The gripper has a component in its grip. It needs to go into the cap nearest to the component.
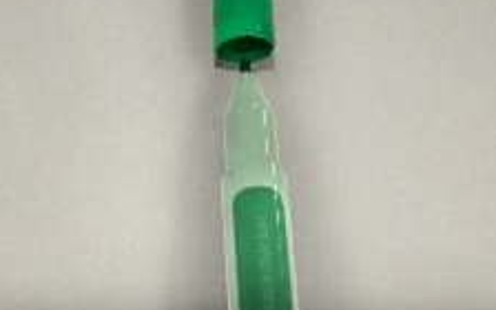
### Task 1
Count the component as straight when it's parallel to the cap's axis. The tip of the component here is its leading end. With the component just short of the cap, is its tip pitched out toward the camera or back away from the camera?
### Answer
Back away from the camera

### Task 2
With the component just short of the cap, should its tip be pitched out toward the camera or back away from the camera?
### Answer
Out toward the camera

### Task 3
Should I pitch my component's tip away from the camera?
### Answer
No.
